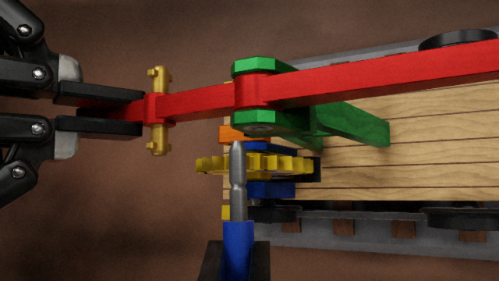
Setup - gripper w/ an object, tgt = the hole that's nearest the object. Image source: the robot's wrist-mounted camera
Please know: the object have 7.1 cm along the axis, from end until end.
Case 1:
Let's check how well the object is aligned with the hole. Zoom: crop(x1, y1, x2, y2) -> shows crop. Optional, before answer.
crop(170, 100, 300, 230)
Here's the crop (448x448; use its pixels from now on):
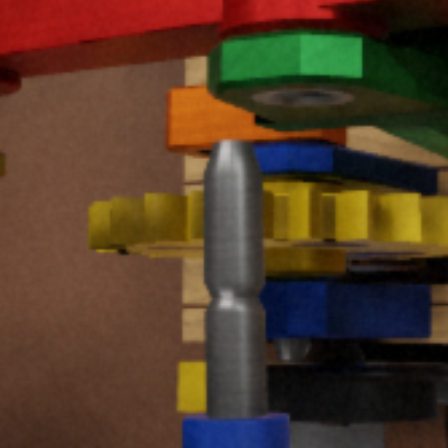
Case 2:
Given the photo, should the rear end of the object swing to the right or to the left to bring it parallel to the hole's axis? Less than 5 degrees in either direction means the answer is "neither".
neither
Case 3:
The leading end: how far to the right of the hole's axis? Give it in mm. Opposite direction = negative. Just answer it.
-8
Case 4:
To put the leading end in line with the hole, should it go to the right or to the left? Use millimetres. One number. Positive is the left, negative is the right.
-8
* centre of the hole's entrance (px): (302, 96)
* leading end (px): (232, 142)
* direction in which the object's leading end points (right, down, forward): [-0.02, -0.99, 0.12]
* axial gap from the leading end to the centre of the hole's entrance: 5 mm
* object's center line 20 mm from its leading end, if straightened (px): (232, 315)
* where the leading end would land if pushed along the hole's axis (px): (232, 99)
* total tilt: 1 degree
